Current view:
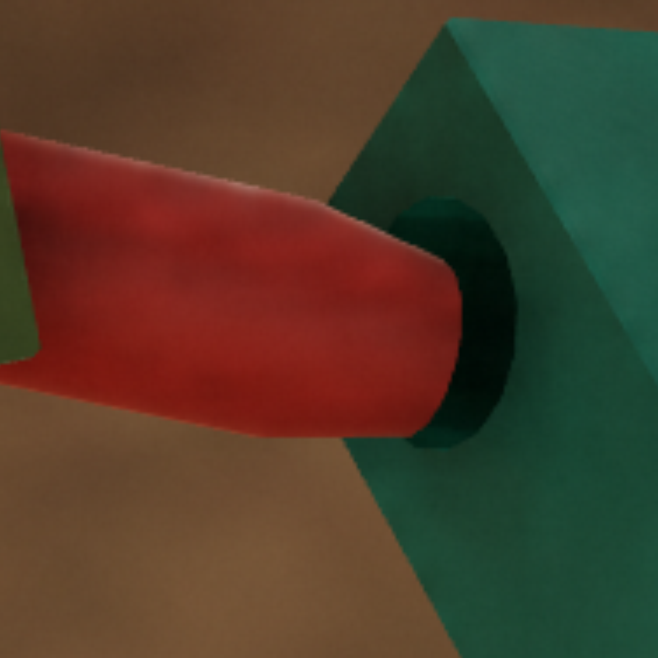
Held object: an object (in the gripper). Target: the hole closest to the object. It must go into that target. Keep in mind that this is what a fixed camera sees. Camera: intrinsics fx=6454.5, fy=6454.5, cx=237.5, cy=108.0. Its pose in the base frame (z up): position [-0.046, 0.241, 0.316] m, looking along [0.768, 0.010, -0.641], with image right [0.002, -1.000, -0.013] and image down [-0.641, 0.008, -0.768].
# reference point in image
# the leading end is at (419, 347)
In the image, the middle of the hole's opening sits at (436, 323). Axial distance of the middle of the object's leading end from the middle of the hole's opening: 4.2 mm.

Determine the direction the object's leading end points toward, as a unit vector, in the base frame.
[0.18, -0.89, -0.42]

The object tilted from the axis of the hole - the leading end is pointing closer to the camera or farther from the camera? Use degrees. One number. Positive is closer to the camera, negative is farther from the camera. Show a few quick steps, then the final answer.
If it were straight, the object would be seen about 52° from end-on
It's seen about 65° from end-on
Its back end leans 65 - 52 = 13° farther from the camera, so its leading end points closer to the camera
=> +13

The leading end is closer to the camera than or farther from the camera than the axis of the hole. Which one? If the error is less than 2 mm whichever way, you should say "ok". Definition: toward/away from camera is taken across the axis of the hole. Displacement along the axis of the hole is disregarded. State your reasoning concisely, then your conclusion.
Leading end at (419, 347), hole at (436, 323)
Gap along the axis ≈ 4.2 mm
Pushed straight in, it lands at (469, 349)
Its miss has a component of 33.6 px closer to the camera
Scale that way ≈ 9.4 px/mm
Offset = 33.6 / 9.4 = 3.6 mm
=> closer

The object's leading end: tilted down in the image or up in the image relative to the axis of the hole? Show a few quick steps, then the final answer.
Leading end at (419, 347)
20 mm back along its center line: (144, 288)
If it were straight, that would be at (172, 339)
The difference has a component of 49.7 px up in the image
At about 15.64 px/mm, that's 49.7 / 15.64 = 3.2 mm
Its back end leans asin(3.2 / 20) = 9° that way, so its leading end points down in the image
=> down
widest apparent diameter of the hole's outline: 254 px
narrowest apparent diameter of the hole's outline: 156 px
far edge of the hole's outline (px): (358, 320)
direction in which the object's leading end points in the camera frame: [0.89, 0.20, 0.40]
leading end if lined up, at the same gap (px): (386, 321)
